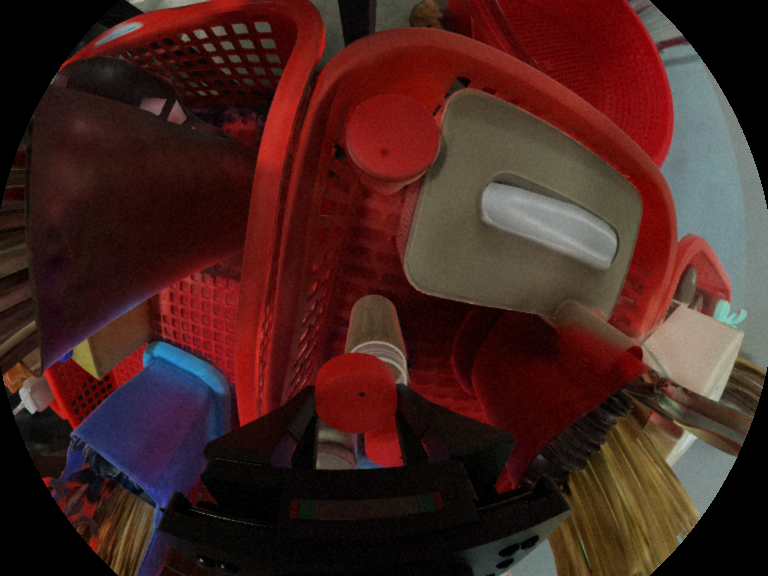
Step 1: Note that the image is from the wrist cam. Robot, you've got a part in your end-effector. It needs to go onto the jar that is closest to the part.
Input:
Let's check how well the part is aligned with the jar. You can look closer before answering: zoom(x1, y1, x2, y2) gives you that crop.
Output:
zoom(280, 280, 470, 470)
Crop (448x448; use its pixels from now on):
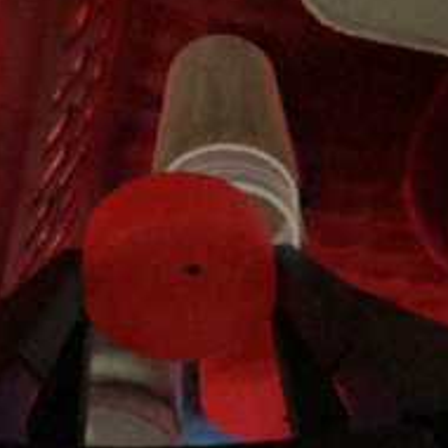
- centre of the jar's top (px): [227, 245]
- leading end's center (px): [177, 249]
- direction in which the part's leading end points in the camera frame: [-0.12, -0.29, 0.95]
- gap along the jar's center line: 0.004 m
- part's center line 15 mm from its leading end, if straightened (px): [175, 293]
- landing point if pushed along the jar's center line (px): [178, 239]
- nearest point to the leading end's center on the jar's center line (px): [227, 255]

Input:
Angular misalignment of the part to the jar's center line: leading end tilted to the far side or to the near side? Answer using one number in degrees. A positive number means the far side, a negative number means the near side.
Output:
1

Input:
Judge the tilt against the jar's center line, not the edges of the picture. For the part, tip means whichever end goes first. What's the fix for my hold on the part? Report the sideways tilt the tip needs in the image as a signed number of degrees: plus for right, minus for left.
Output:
4°

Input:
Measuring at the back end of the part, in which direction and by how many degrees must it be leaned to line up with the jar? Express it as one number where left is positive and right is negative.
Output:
+4°

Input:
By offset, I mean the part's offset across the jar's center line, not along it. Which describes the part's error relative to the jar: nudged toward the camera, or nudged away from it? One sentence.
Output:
It's nudged toward the camera.

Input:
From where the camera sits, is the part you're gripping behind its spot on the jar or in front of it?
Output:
In front
